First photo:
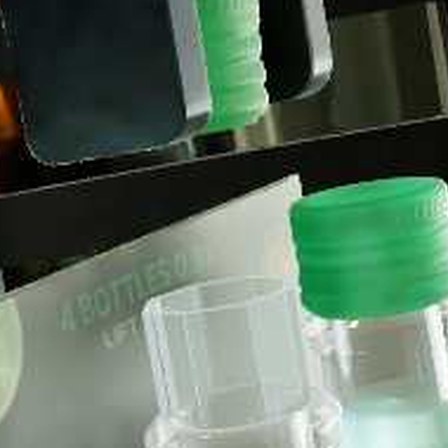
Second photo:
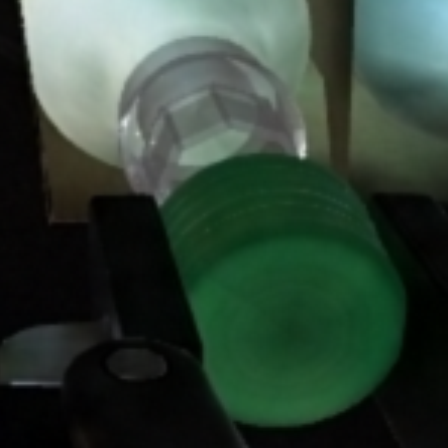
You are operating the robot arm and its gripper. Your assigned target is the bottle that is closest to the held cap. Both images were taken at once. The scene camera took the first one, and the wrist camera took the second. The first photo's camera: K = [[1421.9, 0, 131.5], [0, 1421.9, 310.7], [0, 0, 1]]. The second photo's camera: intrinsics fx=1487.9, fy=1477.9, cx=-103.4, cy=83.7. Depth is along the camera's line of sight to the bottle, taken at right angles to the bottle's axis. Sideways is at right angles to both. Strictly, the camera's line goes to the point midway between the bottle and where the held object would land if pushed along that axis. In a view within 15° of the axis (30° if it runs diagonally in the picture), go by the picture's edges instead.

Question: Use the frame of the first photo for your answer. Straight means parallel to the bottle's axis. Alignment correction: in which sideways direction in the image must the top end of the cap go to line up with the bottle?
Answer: Left
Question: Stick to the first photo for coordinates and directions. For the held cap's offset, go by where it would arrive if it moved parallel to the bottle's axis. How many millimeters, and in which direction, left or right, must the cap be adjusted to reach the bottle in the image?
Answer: 3.0 mm, right
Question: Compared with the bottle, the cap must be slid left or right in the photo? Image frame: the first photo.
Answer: Right
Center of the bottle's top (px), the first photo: (219, 293)
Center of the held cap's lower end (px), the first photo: (165, 129)
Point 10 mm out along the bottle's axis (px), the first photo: (205, 215)
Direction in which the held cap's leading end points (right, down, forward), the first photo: [0.10, 0.97, 0.23]
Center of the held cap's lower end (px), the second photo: (253, 245)
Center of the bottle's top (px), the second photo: (234, 192)
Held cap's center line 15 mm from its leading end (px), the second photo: (281, 317)
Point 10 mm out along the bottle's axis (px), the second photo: (248, 224)
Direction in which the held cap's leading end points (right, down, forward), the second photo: [0.03, -0.40, 0.92]
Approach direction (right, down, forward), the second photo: [0.04, -0.32, 0.95]
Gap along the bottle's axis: 21.3 mm
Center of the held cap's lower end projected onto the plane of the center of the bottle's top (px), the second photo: (222, 174)
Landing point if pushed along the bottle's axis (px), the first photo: (196, 298)
